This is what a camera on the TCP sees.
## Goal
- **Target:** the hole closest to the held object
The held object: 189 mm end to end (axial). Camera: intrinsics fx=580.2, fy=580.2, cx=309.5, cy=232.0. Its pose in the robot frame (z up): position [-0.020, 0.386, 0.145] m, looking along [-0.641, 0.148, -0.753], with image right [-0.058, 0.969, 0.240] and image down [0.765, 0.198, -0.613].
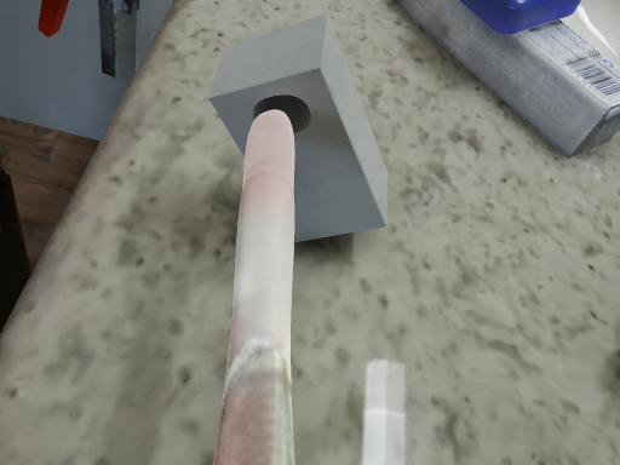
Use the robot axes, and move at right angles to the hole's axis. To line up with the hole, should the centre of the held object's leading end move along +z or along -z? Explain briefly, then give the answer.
Move right ≈ 2.4 mm, along [0.04, 1.00, 0.04]
Move farther from the camera ≈ -0.6 mm, along [0.00, 0.04, -1.00]
z: 2.4 × 0.04 + -0.6 × -1.0 = 0.7 mm
=> +z
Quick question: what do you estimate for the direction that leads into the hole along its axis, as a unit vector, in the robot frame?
[-1.00, 0.04, 0.00]
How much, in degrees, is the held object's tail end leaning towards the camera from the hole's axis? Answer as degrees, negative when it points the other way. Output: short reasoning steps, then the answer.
Leading end at (272, 117)
50 mm back along its center line: (263, 265)
If it were straight, that would be at (238, 274)
The difference has a component of 11.7 px closer to the camera
At about 2.95 px/mm, that's 11.7 / 2.95 = 4.0 mm
Its tail end leans asin(4.0 / 50) = 5° that way, so its leading end points farther from the camera
=> 5
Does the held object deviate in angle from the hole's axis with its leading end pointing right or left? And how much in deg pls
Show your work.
Leading end at (272, 117)
50 mm back along its center line: (263, 265)
If it were straight, that would be at (238, 274)
The difference has a component of 23.0 px right
At about 5.05 px/mm, that's 23.0 / 5.05 = 4.6 mm
Its tail end leans asin(4.6 / 50) = 5° that way, so its leading end points left
=> left, 5 degrees
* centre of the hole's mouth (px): (281, 115)
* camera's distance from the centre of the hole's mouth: 15.2 cm
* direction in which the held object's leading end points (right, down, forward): [-0.01, -0.72, 0.69]
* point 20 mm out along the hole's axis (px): (271, 169)
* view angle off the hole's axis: 39 degrees
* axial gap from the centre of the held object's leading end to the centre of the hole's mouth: 0.7 mm
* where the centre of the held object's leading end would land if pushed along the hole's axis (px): (272, 115)
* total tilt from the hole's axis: 7 degrees
